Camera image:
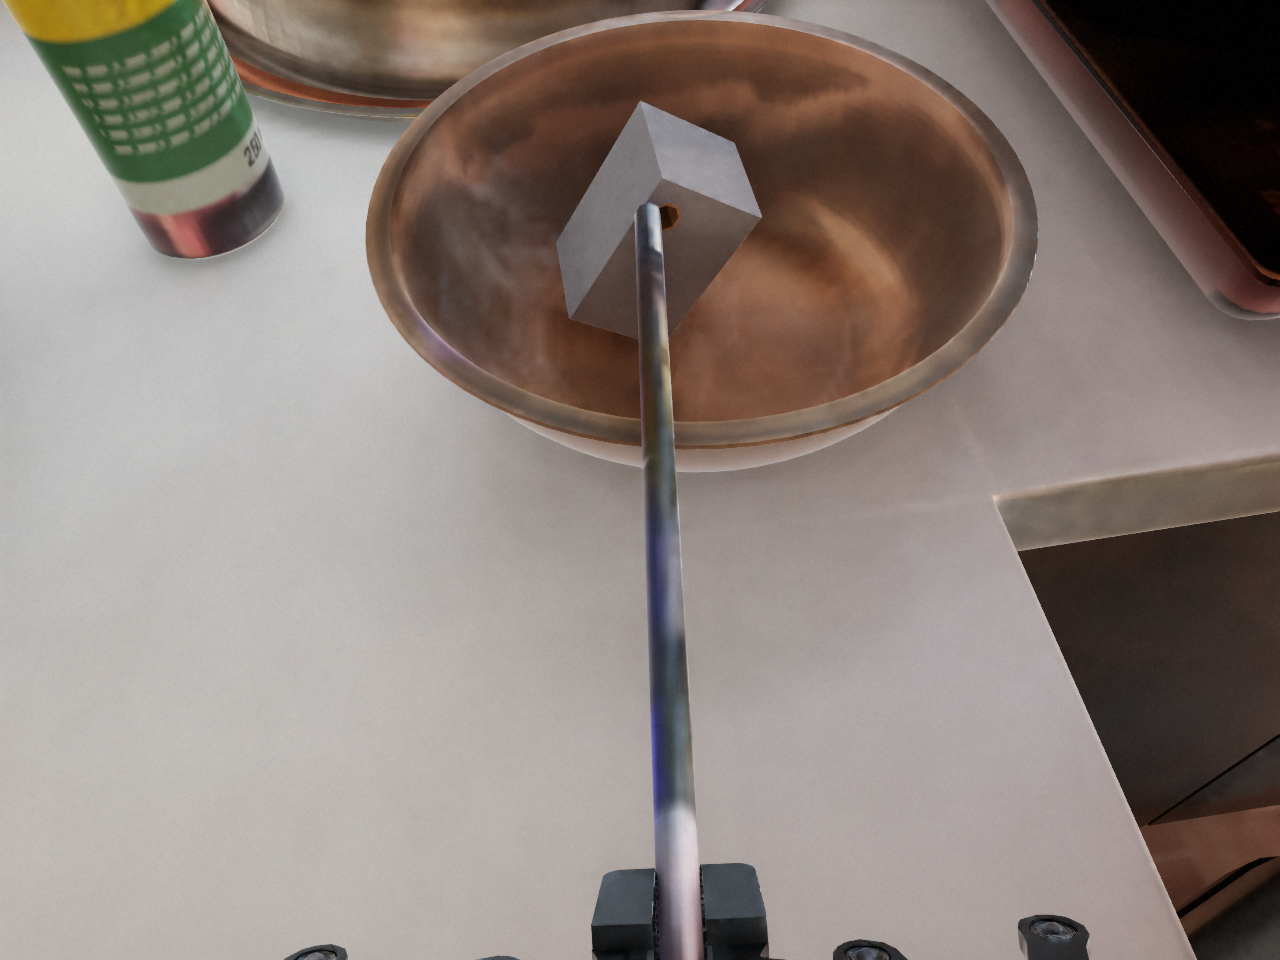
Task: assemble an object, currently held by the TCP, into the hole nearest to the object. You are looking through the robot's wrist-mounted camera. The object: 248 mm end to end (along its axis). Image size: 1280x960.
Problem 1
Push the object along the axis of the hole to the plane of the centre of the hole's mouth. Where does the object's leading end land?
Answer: (646, 210)
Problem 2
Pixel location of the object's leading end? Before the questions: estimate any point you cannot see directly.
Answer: (647, 214)
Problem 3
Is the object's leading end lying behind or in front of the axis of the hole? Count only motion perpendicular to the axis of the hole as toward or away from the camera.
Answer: In front
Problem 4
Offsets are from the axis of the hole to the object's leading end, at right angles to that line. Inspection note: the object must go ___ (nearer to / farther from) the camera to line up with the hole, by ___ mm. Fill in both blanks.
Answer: Farther from, 4.5 mm
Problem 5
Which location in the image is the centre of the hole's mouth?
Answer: (664, 218)
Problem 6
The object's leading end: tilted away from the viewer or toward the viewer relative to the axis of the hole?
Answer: Away
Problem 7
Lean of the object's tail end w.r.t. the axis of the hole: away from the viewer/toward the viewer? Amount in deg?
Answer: 14.1° toward
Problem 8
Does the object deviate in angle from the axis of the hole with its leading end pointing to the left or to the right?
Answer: Right
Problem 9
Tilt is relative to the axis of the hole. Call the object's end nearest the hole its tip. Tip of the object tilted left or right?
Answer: Right
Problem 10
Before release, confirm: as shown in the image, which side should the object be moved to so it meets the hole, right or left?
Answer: Right
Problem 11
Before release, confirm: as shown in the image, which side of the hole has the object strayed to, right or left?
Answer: Left
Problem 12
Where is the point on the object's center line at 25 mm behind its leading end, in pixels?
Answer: (649, 253)
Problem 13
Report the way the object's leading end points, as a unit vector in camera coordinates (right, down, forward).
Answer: [-0.01, -0.67, 0.74]
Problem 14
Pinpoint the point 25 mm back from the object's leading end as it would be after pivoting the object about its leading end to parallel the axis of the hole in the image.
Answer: (661, 268)
